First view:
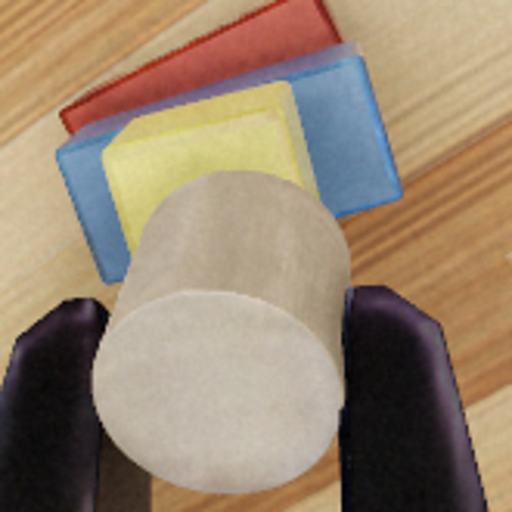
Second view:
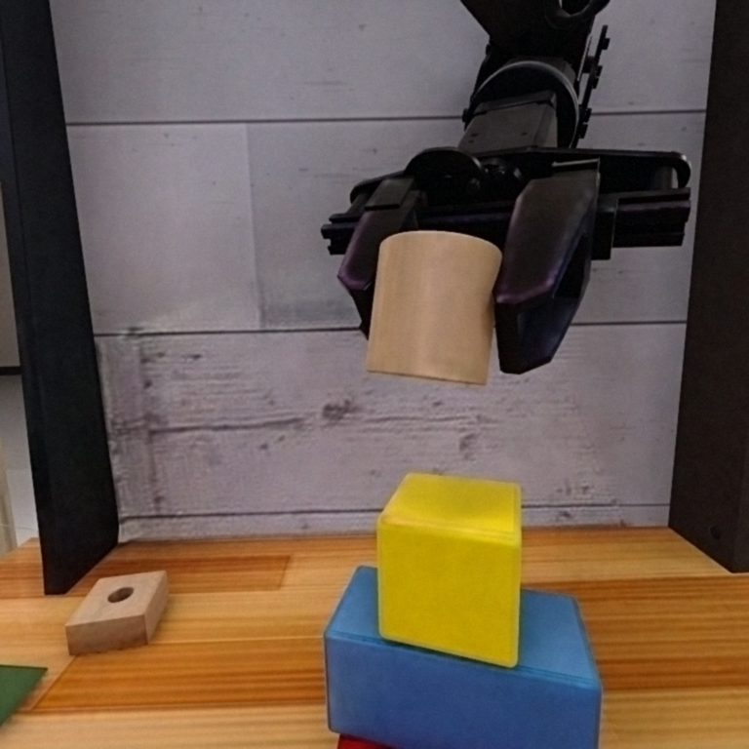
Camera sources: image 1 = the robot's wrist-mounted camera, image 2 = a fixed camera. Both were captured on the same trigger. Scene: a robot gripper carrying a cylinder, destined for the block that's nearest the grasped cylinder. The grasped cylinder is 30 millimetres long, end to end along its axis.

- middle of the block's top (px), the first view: (212, 215)
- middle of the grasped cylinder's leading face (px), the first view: (244, 264)
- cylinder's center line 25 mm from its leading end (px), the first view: (221, 374)
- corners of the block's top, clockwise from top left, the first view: (96, 152), (282, 105), (327, 277), (147, 318)
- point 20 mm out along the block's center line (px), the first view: (198, 252)
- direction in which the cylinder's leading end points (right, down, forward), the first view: [0.10, -0.55, 0.83]
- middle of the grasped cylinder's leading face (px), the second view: (424, 378)
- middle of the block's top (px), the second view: (454, 498)
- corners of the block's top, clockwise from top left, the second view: (407, 469), (520, 481), (521, 538), (374, 518)
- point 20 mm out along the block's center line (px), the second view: (454, 416)
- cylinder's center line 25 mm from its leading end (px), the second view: (437, 272)
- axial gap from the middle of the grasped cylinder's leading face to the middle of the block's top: 28.4 mm
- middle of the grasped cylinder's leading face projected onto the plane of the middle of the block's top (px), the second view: (425, 493)
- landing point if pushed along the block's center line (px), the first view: (257, 210)

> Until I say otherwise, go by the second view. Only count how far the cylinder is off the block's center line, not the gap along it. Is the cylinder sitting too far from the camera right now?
Yes

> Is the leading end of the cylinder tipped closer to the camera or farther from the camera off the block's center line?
closer

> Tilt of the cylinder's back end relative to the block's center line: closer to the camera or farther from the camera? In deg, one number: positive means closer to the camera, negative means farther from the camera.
-11

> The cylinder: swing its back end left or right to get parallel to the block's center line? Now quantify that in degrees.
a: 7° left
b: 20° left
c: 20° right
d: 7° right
a

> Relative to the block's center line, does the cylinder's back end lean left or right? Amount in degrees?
right, 7°
